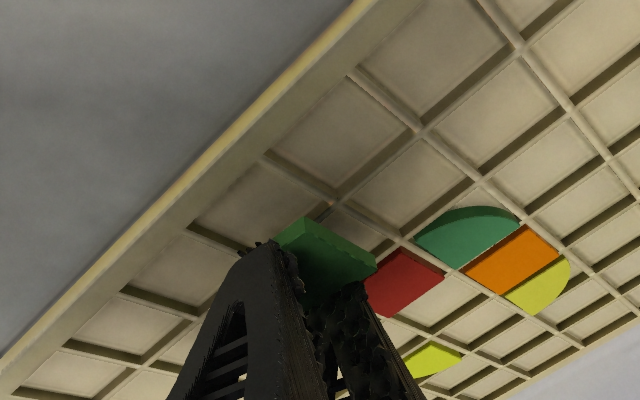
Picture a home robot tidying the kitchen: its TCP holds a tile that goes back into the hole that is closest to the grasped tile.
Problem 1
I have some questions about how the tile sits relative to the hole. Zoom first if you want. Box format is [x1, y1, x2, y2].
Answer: [170, 40, 490, 360]
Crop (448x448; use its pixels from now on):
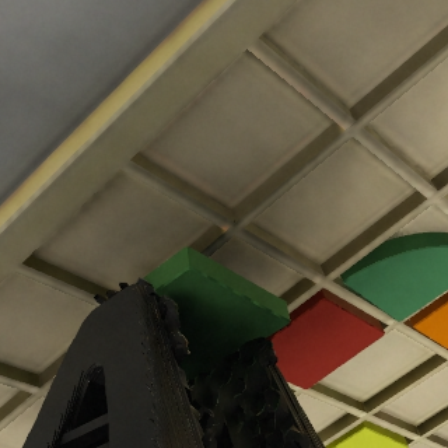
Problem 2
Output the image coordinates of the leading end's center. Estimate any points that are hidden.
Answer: (188, 309)
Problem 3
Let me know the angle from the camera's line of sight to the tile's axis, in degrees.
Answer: 54
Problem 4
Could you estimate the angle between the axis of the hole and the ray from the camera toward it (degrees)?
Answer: 47
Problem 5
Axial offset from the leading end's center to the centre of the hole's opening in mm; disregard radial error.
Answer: 14.0 mm
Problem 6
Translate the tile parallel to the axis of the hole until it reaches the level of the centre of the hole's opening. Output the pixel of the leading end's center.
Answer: (172, 254)
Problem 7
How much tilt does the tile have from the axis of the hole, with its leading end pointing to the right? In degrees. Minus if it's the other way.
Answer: 8
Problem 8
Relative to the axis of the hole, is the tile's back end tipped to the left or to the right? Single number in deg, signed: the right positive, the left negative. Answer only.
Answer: -8
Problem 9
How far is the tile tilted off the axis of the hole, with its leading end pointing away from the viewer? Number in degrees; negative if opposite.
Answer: -2
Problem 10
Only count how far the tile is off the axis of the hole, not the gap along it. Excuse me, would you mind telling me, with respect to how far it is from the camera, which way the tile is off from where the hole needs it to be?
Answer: Too far from the camera
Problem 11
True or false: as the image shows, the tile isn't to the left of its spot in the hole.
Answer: True
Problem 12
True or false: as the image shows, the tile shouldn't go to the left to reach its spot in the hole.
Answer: False
